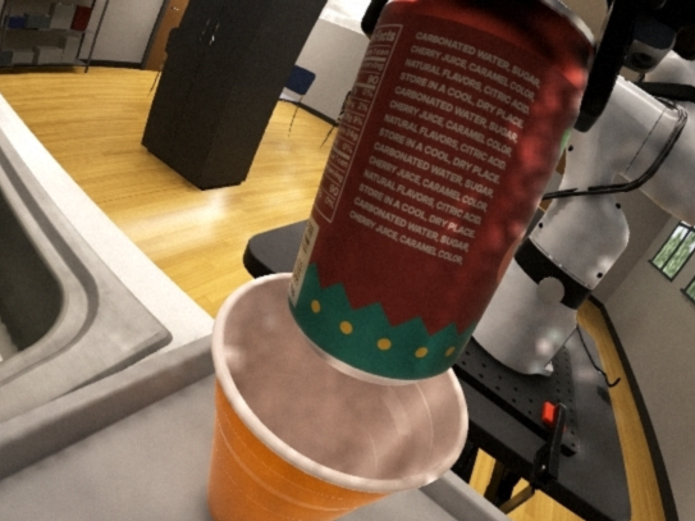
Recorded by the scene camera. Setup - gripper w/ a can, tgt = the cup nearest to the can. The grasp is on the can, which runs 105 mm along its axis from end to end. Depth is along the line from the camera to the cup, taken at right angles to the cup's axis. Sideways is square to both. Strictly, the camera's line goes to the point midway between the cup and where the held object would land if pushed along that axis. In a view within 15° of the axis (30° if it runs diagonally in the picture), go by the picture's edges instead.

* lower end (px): (367, 337)
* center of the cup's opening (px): (354, 359)
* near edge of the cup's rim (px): (294, 449)
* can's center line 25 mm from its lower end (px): (395, 269)
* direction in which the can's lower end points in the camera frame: [-0.33, 0.83, 0.46]
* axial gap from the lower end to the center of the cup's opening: 7.3 mm
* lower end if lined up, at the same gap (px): (364, 344)
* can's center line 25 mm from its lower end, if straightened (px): (406, 277)
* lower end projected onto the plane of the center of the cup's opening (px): (357, 352)

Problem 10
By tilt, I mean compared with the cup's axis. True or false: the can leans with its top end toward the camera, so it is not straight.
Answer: False

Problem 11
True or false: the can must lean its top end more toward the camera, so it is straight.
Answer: True

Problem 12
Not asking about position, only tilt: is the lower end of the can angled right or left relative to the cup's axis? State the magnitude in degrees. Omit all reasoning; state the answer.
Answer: 9.0° right

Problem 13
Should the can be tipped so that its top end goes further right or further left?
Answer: right

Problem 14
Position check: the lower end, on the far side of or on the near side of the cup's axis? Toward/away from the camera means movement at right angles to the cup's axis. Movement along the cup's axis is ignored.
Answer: far side
